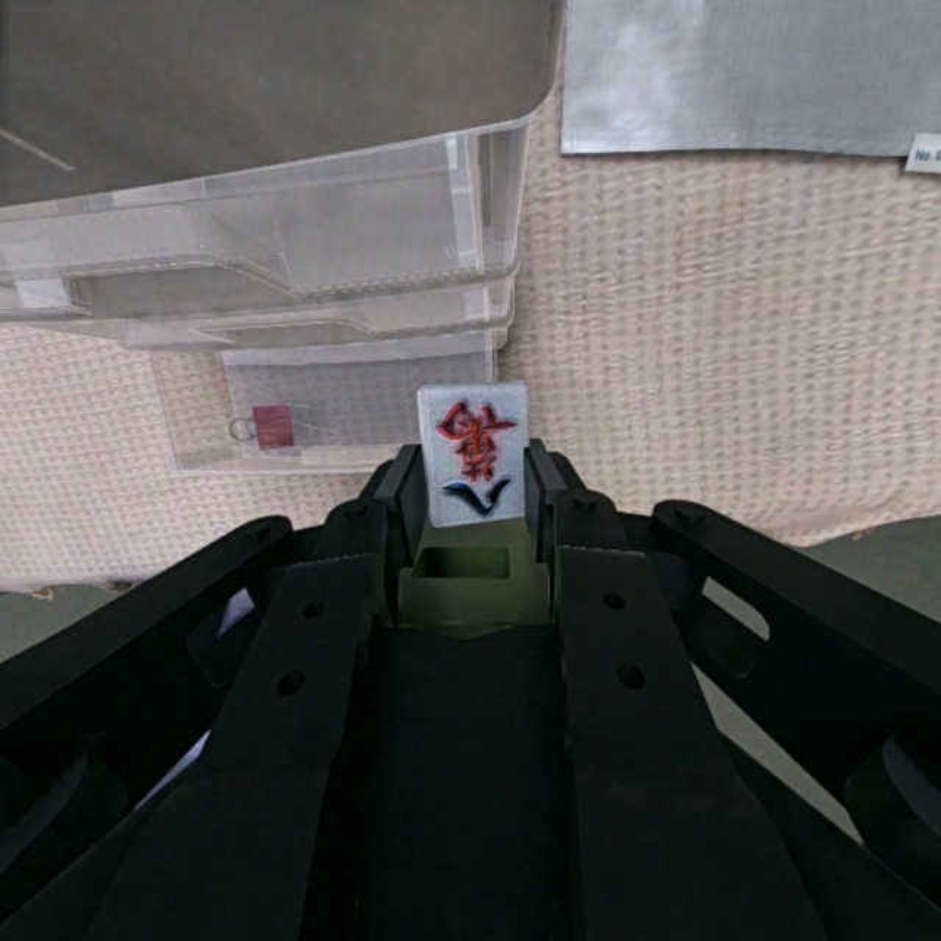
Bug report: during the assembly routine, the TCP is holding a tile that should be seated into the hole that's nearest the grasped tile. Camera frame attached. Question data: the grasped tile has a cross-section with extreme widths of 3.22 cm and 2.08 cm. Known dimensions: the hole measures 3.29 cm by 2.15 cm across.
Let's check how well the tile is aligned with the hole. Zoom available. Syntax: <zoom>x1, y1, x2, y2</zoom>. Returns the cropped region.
<zoom>300, 350, 570, 620</zoom>
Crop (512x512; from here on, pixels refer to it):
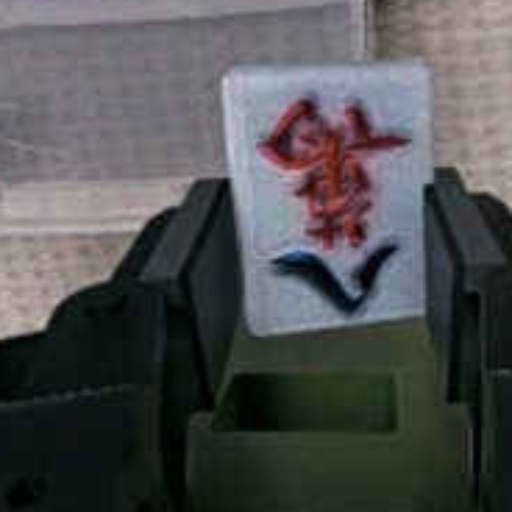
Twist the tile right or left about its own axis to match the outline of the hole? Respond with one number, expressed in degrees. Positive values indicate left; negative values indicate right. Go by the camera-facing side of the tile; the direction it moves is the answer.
17.4
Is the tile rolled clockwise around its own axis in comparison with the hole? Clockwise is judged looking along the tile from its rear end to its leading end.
No
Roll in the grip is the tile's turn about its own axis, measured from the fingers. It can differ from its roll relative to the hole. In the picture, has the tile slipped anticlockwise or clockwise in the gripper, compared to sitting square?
anticlockwise
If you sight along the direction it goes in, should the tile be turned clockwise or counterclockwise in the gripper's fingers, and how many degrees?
Clockwise, 14.0 degrees
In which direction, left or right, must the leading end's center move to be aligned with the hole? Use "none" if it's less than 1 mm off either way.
Left
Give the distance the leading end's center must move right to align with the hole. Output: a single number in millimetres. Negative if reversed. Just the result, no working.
-5
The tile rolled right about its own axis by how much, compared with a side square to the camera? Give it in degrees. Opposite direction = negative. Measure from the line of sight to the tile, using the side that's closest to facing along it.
12.3
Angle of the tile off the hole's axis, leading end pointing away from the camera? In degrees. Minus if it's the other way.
-1.1
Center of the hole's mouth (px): [307, 400]
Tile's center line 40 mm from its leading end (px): [321, 81]
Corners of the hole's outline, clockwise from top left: [234, 373], [394, 374], [398, 433], [206, 430]
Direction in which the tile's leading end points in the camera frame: [0.05, 0.98, 0.20]
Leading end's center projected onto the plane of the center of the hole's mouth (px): [336, 398]
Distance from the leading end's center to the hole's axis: 5 mm
